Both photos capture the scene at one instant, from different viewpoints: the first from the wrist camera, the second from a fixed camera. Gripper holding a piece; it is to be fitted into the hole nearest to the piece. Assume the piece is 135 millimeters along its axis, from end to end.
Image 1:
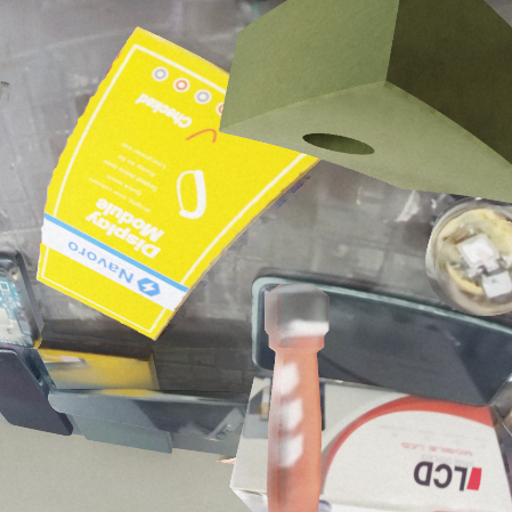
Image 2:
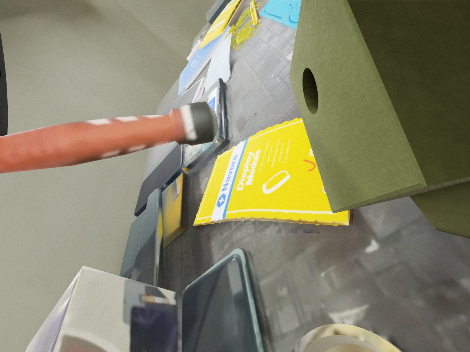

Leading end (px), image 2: x=215, y=120
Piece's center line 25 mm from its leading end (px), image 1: x=295, y=388
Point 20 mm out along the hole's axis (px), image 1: x=323, y=226
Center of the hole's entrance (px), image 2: x=309, y=91
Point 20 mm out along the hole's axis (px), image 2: x=253, y=106
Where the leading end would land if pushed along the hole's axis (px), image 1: x=323, y=144
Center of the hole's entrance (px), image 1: x=338, y=144

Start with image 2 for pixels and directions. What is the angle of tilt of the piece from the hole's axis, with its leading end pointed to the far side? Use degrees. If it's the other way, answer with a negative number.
+13

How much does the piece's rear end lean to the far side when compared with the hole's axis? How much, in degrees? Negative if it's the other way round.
-13
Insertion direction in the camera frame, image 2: [0.97, -0.23, -0.06]
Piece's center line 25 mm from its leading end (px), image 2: x=146, y=131
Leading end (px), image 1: x=297, y=284
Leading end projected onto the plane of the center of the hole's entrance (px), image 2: x=306, y=97

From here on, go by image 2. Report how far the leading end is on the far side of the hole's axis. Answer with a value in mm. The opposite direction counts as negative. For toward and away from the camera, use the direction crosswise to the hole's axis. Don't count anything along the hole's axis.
+4.6
